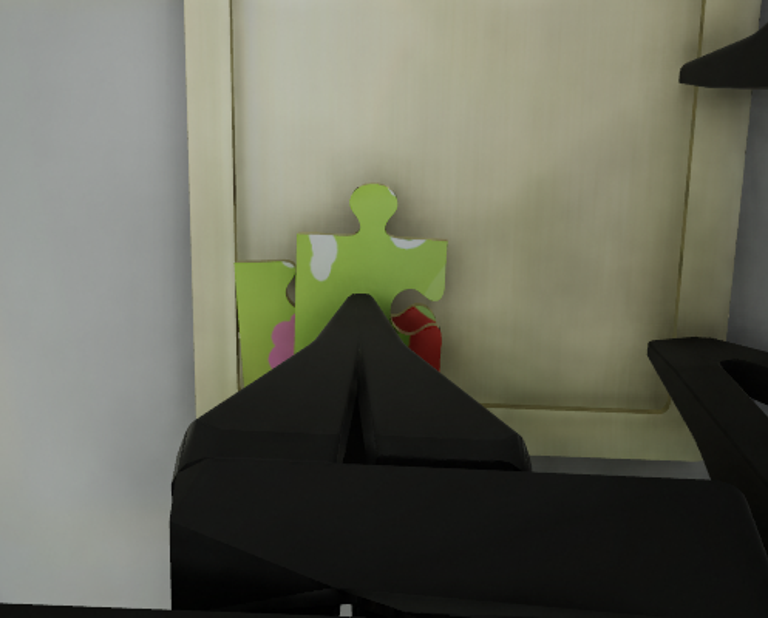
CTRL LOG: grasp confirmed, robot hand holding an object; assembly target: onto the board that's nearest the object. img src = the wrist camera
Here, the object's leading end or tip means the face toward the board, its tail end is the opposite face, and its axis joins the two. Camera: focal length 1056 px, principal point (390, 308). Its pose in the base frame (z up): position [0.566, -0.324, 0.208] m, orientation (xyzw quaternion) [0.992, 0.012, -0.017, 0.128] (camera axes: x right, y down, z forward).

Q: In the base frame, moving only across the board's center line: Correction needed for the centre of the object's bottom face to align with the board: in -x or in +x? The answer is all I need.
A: +x

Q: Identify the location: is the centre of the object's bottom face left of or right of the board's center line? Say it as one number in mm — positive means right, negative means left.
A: -18

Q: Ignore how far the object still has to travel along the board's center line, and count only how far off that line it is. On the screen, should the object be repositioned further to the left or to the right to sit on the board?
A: It should be repositioned further to the right.

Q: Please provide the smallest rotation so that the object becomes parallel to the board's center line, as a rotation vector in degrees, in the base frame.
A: [0, -1, 0]

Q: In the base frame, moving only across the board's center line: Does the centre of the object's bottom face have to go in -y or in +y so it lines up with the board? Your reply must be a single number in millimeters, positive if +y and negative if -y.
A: 23

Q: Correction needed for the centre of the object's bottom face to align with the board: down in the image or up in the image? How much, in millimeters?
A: up, 23 mm

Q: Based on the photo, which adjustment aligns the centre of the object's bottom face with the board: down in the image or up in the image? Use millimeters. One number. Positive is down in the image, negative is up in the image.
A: -23

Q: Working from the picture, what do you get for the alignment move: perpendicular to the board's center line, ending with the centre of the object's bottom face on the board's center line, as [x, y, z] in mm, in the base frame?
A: [17.3, 23.4, 0.0]
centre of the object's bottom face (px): (369, 307)
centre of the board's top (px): (460, 189)
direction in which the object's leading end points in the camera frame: [0.01, -0.26, 0.97]
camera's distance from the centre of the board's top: 20.7 cm
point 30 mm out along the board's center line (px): (465, 215)
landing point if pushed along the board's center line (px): (370, 303)
